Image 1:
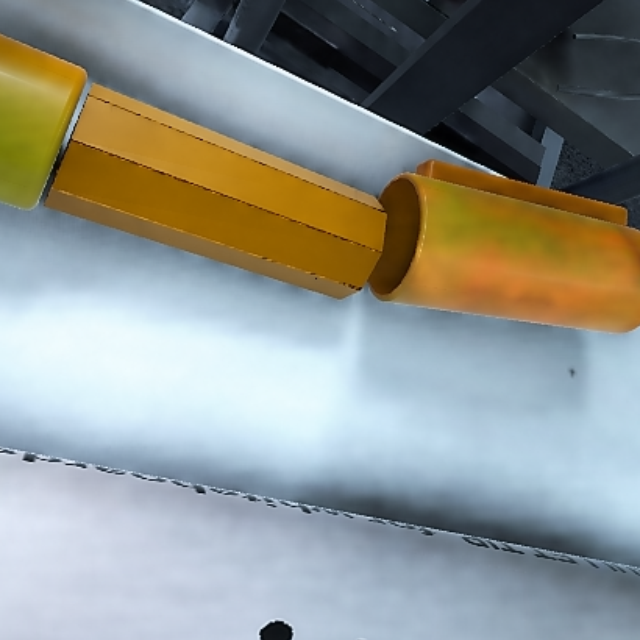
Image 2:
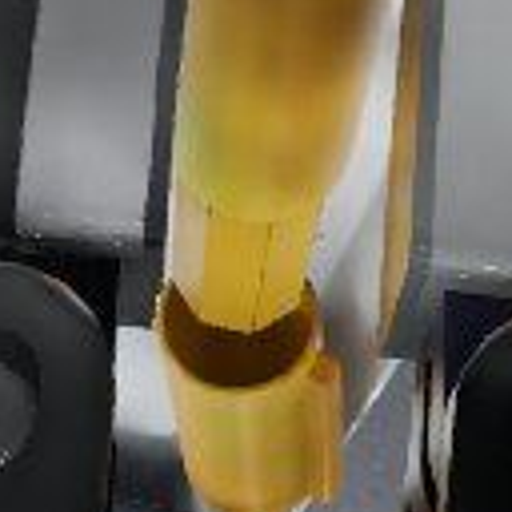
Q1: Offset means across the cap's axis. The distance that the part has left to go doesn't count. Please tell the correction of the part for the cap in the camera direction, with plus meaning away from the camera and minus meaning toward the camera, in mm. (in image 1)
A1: -4 mm
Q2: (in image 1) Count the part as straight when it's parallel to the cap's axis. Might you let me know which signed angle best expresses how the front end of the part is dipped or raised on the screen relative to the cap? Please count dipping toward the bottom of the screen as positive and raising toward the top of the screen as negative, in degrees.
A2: +8°
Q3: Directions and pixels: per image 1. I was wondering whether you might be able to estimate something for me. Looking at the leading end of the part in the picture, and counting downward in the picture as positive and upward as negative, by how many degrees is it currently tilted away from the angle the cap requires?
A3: +8°
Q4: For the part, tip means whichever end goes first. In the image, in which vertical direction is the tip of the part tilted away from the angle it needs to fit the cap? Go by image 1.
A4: Down
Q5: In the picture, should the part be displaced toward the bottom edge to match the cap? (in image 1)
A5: No
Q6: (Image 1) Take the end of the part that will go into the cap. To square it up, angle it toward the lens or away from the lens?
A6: Toward the lens
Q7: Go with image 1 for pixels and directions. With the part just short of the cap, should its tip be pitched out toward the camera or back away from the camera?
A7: Out toward the camera
